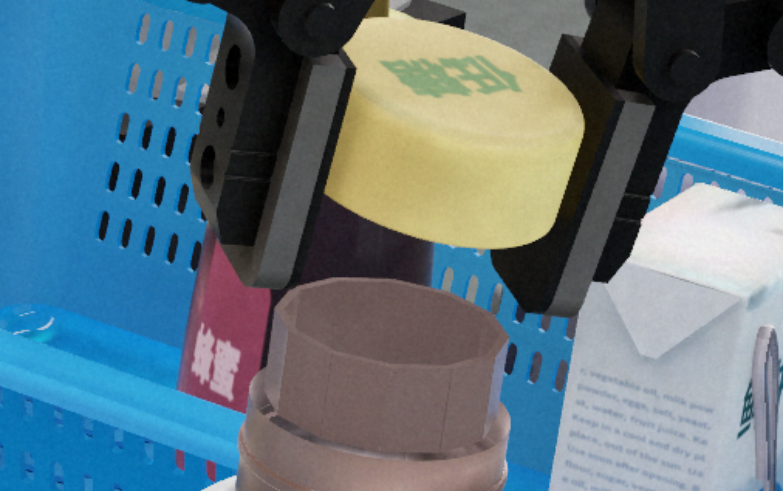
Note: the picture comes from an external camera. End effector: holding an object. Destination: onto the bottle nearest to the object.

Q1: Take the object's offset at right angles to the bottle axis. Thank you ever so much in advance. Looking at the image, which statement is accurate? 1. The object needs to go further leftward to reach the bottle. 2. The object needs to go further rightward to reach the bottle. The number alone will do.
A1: 1

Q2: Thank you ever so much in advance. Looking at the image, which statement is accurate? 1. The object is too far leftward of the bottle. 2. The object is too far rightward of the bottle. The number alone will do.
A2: 2

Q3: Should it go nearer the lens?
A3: Yes

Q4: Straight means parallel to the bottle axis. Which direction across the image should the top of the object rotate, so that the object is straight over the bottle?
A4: Left

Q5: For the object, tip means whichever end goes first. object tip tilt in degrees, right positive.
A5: -9

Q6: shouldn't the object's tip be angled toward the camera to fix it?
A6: yes
